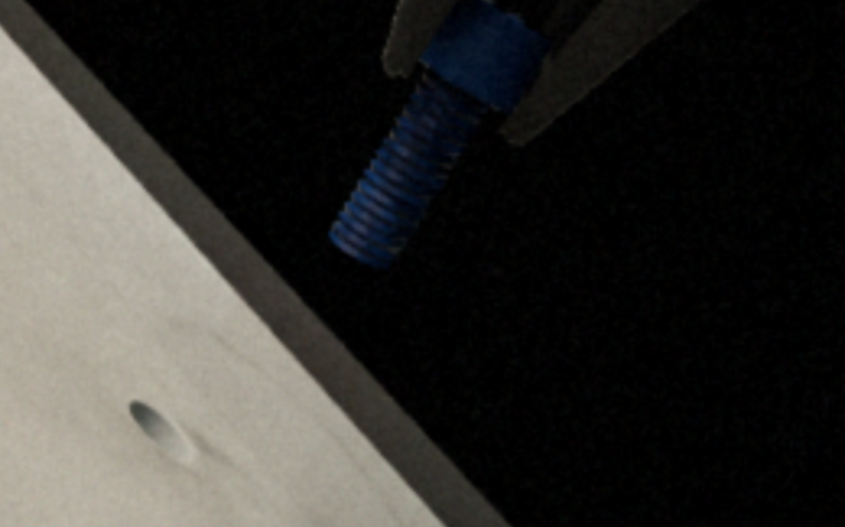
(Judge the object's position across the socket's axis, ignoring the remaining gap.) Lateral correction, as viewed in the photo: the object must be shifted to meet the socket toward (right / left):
Left

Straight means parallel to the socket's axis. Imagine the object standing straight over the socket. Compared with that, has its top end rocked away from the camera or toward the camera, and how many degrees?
Toward the camera, 6 degrees.

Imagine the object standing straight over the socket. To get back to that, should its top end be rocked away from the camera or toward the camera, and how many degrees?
Away from the camera, 6 degrees.

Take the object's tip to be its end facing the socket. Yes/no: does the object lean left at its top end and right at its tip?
yes
